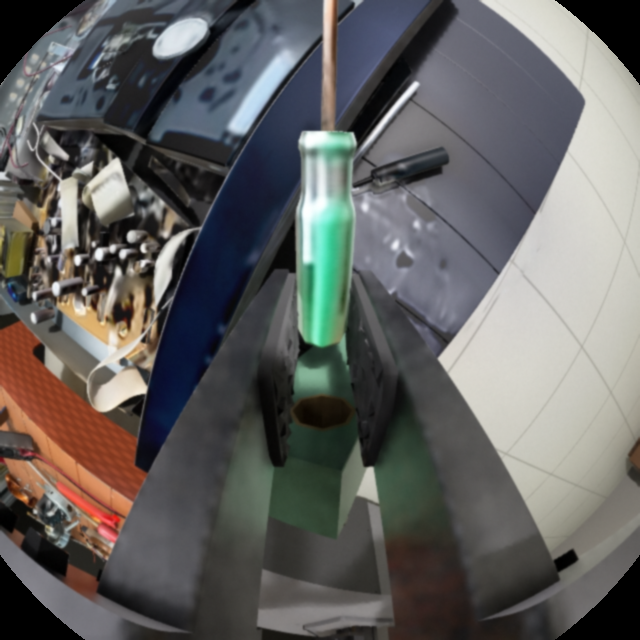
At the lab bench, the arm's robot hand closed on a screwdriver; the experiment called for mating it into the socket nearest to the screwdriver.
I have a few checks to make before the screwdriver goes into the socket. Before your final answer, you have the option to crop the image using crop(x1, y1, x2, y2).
crop(170, 160, 470, 460)
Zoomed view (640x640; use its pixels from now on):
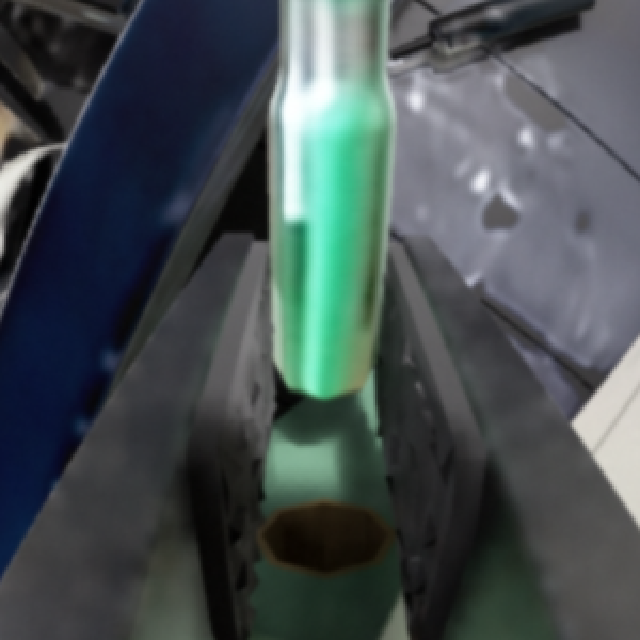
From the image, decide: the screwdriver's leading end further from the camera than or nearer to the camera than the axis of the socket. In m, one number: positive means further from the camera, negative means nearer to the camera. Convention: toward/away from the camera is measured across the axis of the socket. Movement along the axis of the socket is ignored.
0.0019
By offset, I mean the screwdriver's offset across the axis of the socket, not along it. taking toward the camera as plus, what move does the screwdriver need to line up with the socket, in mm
+1.9 mm
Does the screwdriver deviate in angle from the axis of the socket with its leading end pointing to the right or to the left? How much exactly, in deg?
1 degree left
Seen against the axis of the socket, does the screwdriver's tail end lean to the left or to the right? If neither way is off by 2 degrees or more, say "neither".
neither
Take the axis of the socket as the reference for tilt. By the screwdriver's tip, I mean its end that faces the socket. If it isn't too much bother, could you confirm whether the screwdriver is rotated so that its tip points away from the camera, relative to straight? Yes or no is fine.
Yes
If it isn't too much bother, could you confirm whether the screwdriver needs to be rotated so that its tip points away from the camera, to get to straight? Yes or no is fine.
No
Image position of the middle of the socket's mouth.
(324, 534)
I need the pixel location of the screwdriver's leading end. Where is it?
(324, 372)
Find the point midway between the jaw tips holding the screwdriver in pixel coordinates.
(325, 323)
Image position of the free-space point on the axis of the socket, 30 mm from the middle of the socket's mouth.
(325, 343)
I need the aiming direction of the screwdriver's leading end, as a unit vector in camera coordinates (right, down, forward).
[-0.02, 0.77, 0.64]
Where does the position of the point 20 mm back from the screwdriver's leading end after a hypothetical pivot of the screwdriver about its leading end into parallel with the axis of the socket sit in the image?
(324, 226)
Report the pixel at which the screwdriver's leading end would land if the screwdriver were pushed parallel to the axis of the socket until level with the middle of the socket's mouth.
(324, 528)
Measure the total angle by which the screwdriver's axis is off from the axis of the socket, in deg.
25
